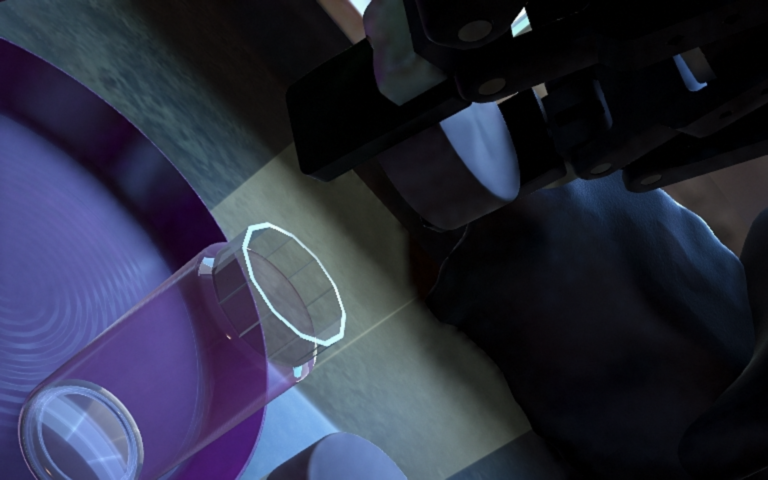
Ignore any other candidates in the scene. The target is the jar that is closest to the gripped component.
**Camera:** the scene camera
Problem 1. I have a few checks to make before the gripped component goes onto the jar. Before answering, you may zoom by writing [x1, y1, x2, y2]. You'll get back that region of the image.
[70, 0, 540, 470]
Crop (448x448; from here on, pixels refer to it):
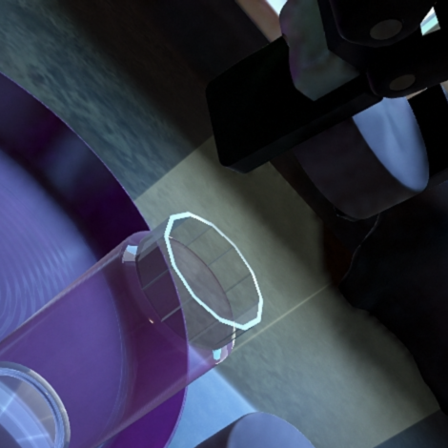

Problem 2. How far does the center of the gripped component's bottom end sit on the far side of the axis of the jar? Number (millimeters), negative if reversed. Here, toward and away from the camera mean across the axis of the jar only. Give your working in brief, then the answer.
Leading end at (328, 136), jar at (216, 269)
Gap along the axis ≈ 48.4 mm
Pushed straight on, it lands at (184, 248)
Its miss has a component of 11.8 px to the near side
Scale that way ≈ 1.82 px/mm
Offset = 11.8 / 1.82 = 6.5 mm
Final answer: -6.5

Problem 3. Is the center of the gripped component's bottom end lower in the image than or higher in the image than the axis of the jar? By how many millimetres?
9.4 mm higher

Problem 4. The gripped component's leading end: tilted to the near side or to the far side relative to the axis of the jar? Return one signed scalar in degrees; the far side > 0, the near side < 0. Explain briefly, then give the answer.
Leading end at (328, 136)
10 mm back along its center line: (363, 116)
If it were straight, that would be at (361, 110)
The difference has a component of 1.1 px to the near side
At about 0.96 px/mm, that's 1.1 / 0.96 = 1.1 mm
Its back end leans asin(1.1 / 10) = 6° that way, so its leading end points to the far side
Final answer: 6

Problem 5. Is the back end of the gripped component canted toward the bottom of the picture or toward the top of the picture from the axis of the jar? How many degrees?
9 degrees down

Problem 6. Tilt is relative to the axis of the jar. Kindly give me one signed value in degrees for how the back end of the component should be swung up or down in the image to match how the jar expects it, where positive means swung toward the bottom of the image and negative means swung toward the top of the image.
-9°
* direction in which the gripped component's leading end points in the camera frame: [-0.80, 0.40, 0.46]
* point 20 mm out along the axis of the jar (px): (271, 227)
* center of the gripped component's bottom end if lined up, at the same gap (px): (357, 163)
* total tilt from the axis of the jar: 11 degrees
